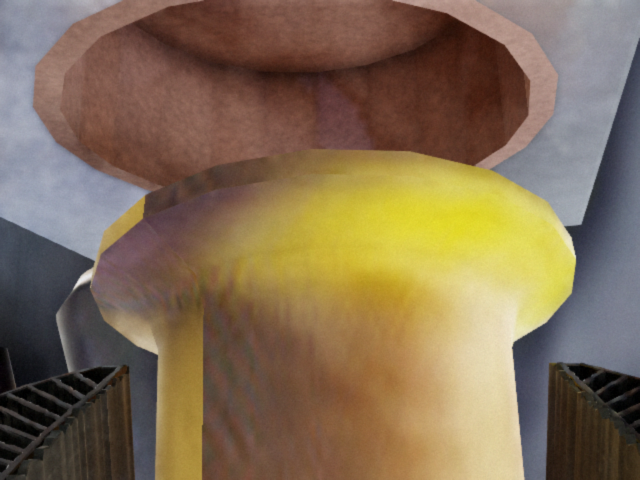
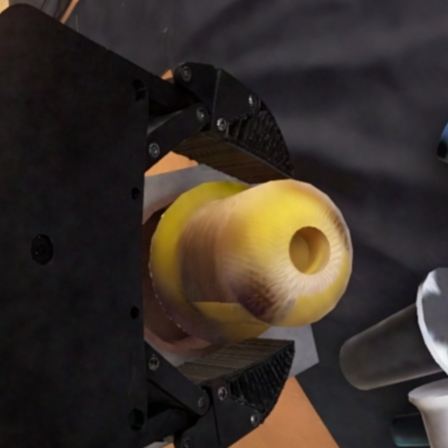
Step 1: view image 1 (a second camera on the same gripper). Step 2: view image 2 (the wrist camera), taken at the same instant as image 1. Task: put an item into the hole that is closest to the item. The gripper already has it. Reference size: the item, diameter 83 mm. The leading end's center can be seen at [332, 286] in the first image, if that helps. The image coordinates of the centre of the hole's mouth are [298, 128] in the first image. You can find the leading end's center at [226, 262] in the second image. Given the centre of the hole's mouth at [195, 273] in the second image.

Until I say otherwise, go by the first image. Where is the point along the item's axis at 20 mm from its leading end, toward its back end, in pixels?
[337, 393]
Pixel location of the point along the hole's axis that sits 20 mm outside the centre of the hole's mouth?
[299, 230]
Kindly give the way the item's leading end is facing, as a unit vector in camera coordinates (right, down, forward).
[-0.03, -0.87, 0.49]
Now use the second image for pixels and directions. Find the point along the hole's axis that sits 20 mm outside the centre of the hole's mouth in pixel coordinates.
[210, 273]
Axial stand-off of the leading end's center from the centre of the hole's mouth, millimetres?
29.6 mm
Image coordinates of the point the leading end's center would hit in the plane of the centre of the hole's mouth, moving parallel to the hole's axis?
[201, 263]
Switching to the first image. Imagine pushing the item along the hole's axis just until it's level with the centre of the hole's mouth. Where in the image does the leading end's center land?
[328, 137]
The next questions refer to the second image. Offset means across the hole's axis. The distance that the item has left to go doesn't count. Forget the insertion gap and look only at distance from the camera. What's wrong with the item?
Too far from the camera.
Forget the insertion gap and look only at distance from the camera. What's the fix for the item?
Move it toward the camera.
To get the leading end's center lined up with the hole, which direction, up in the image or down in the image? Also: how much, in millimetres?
Down, 5.5 mm
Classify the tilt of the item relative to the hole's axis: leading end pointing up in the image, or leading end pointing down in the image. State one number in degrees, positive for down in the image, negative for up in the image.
1
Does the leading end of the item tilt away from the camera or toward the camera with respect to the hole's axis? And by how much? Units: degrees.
Away, 13 degrees
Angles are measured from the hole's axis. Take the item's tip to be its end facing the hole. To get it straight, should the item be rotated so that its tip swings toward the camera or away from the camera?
Toward the camera
